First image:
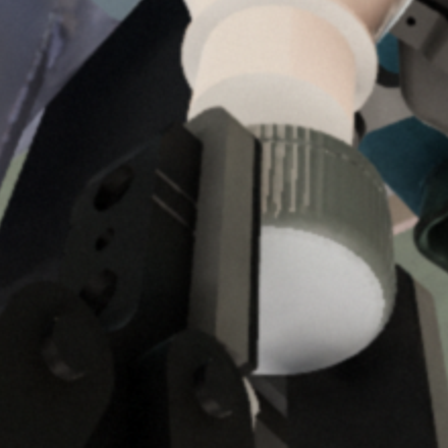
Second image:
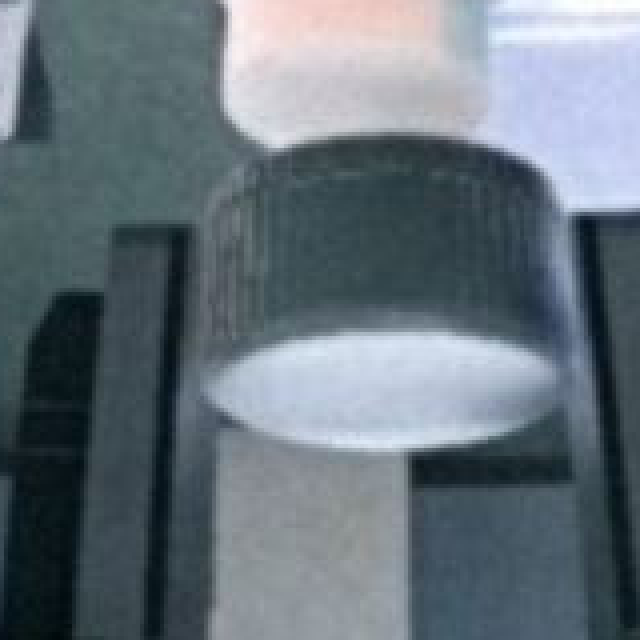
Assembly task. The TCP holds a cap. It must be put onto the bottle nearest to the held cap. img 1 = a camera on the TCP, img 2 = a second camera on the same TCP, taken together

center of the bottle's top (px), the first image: (269, 135)
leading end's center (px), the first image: (276, 204)
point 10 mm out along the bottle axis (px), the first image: (261, 185)
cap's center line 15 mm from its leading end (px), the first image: (270, 291)
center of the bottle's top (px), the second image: (356, 106)
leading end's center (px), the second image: (386, 217)
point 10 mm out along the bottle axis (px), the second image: (355, 204)
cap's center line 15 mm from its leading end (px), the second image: (389, 373)
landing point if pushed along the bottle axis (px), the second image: (386, 103)
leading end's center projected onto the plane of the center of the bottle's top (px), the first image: (284, 144)
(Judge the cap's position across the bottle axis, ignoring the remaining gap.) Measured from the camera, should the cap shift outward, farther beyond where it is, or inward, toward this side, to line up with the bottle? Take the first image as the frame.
Inward
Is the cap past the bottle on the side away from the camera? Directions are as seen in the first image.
Yes
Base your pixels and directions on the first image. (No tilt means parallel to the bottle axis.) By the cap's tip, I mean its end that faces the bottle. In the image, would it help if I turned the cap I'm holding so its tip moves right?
Yes
